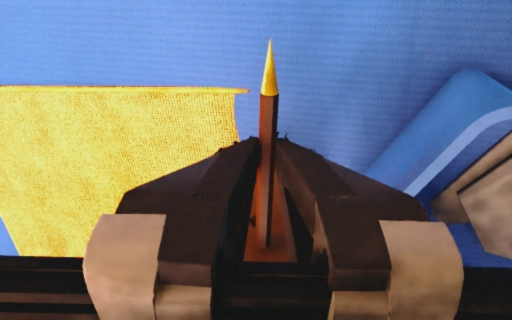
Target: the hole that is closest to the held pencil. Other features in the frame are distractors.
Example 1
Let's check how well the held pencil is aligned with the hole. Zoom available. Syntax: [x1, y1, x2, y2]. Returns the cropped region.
[190, 170, 340, 320]
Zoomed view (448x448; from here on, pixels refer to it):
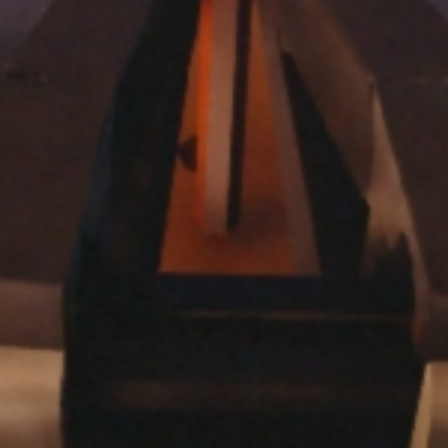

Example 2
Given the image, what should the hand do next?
Swing the held pencil's rear end 8.6° right, pivoting on its leading end. Move the held pencil 4.6 mm left and 16.7 mm farther from the camera. Then guide it straight in.

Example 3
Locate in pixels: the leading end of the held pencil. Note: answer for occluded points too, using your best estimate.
[217, 221]

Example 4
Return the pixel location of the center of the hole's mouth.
[204, 155]

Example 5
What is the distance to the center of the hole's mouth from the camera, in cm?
20.6 cm

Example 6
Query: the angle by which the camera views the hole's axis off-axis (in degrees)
48.8°

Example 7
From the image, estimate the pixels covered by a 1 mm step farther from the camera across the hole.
3.9

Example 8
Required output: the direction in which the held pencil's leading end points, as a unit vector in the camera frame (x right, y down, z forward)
[-0.03, 0.84, 0.54]

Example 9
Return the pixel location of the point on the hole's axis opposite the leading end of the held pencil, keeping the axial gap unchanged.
[207, 146]

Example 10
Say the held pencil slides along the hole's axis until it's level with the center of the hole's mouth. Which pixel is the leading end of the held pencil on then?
[214, 231]
